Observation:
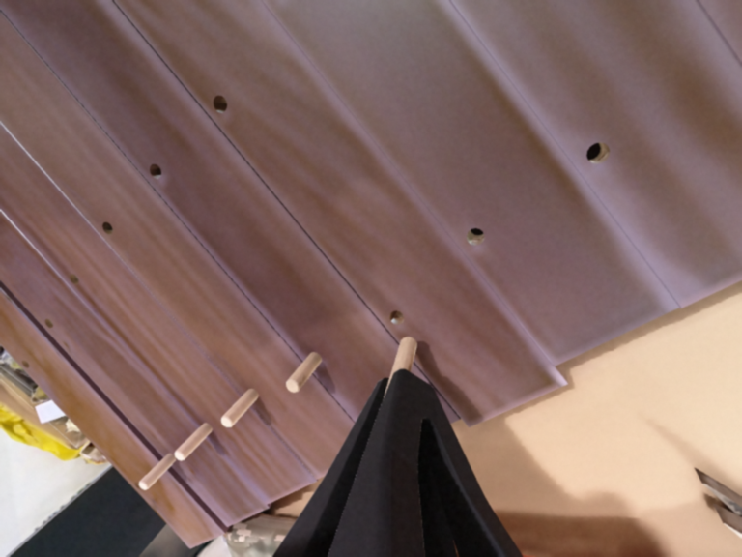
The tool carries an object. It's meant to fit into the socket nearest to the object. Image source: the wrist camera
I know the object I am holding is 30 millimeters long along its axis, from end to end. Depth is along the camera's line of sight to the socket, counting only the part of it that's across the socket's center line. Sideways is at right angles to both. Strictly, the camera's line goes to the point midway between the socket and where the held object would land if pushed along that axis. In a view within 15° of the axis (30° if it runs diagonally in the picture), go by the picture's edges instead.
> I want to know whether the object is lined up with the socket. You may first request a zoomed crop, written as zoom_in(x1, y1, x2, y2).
zoom_in(380, 270, 480, 370)
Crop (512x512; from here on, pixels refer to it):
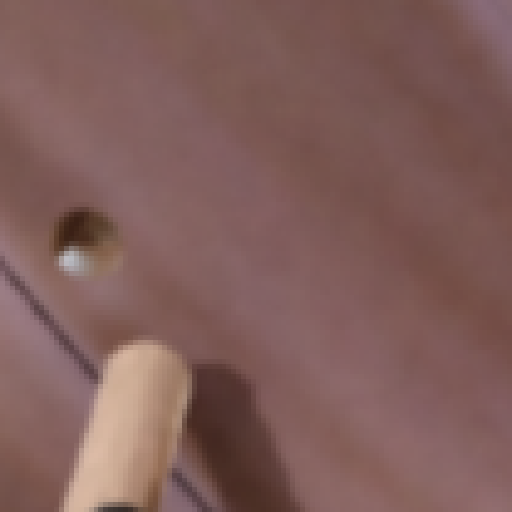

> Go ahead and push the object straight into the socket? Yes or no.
No. Swing the object's back end 6° left and 7° toward the camera, pivoting on its leading end. Shift the object 7.7 mm left and 1.4 mm toward the camera. Then guide it straight in.

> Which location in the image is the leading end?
(150, 369)

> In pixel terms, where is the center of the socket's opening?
(87, 244)

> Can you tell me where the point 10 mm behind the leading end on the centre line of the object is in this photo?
(122, 469)

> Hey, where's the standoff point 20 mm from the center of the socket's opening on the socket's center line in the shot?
(5, 385)

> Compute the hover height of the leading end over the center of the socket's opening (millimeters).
8.3

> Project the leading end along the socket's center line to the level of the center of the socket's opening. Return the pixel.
(177, 311)

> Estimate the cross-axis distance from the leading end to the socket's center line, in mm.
7.8
